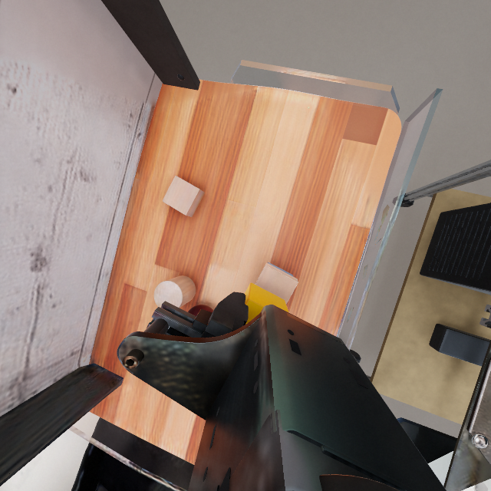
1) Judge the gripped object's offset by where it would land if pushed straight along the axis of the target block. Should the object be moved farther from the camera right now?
Yes
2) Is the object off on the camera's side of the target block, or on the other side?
the camera's side
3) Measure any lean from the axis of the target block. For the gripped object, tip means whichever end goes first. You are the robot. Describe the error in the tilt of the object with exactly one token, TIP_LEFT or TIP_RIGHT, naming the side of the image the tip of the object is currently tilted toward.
TIP_LEFT
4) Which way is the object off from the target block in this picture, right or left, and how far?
Left, 3.5 mm
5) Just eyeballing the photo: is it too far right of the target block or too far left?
It's too far left.
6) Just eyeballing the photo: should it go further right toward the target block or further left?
It should go further right.
